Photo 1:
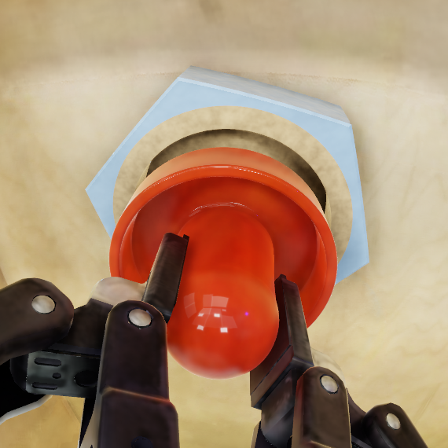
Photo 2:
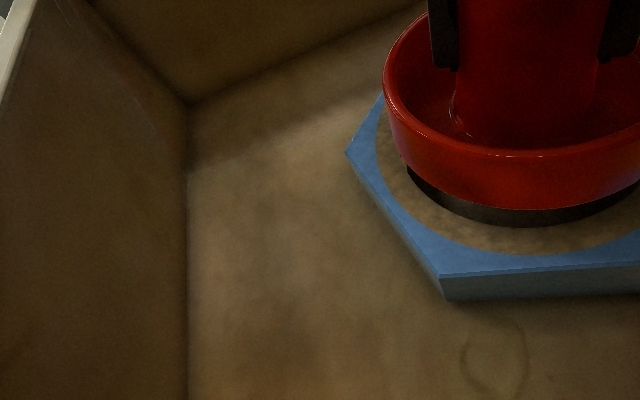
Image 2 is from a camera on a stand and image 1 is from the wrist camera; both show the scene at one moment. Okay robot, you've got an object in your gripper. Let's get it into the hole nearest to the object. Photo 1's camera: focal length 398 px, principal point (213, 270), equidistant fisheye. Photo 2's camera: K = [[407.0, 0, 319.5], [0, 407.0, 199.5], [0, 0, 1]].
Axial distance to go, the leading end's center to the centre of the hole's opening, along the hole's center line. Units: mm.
9.6 mm
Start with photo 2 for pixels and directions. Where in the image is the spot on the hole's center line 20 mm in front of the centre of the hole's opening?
(519, 74)
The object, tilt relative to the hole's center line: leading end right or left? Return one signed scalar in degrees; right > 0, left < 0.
-1.3
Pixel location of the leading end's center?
(518, 107)
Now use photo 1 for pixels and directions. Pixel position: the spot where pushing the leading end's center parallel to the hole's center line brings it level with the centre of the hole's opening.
(226, 231)
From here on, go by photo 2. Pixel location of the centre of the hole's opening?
(516, 119)
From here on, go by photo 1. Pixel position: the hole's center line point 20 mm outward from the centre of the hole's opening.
(224, 257)
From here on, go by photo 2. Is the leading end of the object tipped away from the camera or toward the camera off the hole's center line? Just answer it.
Toward
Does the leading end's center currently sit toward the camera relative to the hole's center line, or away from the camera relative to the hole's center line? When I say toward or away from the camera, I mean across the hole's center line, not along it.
Toward
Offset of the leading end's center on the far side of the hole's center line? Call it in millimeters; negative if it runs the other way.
-3.3
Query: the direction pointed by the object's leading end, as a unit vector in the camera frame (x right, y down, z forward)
[0.30, 0.58, 0.76]
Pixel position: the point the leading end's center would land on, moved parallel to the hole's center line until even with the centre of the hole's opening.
(517, 128)
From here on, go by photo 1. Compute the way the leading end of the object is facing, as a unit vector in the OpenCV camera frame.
[0.06, -0.55, 0.83]
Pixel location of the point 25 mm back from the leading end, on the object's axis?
(221, 287)
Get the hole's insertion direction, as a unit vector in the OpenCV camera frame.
[0.13, -0.62, 0.77]
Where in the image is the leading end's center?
(224, 246)
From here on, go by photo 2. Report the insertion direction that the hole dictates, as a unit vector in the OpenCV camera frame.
[0.35, 0.47, 0.81]
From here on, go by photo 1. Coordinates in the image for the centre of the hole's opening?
(229, 225)
